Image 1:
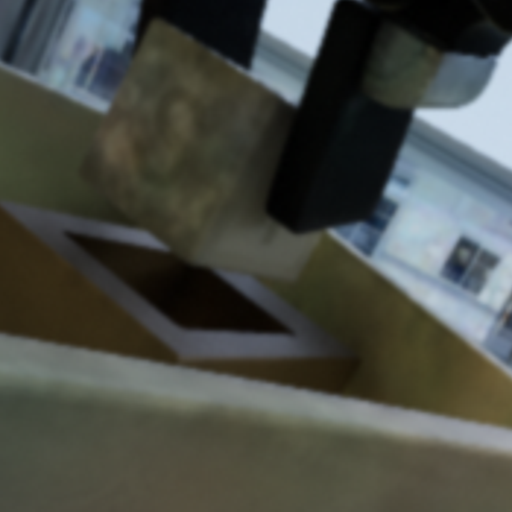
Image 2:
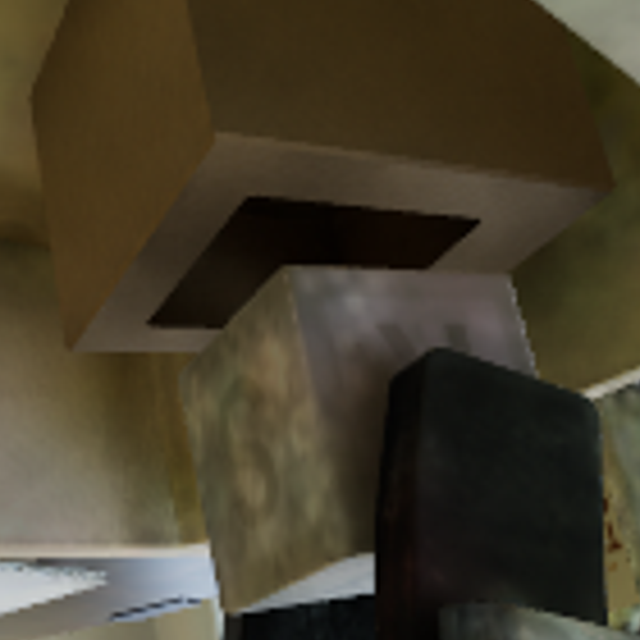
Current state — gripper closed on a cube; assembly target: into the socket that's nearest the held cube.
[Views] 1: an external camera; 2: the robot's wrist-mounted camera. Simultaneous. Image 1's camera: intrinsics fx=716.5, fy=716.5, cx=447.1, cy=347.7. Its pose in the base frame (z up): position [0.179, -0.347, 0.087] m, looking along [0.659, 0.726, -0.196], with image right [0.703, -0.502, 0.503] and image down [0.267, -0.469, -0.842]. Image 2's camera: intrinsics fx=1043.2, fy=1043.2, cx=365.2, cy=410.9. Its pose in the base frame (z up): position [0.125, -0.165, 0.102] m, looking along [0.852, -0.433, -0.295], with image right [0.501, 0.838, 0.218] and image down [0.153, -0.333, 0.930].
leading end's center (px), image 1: (191, 234)
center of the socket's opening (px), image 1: (187, 286)
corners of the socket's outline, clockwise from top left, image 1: (59, 230), (192, 255), (298, 335), (180, 329)
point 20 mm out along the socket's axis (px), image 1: (235, 190)
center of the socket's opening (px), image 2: (309, 274)
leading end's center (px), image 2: (337, 323)
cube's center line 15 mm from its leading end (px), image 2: (365, 443)
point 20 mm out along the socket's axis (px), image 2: (343, 425)
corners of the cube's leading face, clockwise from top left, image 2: (280, 260), (512, 270), (378, 369), (173, 373)
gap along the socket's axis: 9 mm
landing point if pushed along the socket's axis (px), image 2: (322, 258)
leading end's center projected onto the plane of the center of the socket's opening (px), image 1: (171, 274)
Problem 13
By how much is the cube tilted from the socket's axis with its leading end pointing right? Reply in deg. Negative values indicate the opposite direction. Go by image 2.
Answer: 0
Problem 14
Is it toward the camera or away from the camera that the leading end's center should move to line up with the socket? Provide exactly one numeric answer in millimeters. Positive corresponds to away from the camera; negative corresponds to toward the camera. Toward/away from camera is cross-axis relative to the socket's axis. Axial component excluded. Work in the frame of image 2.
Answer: 4
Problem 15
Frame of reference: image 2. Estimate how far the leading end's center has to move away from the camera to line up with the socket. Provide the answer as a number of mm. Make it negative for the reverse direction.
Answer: 4
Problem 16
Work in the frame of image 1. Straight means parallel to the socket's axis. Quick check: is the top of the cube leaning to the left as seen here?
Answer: No.
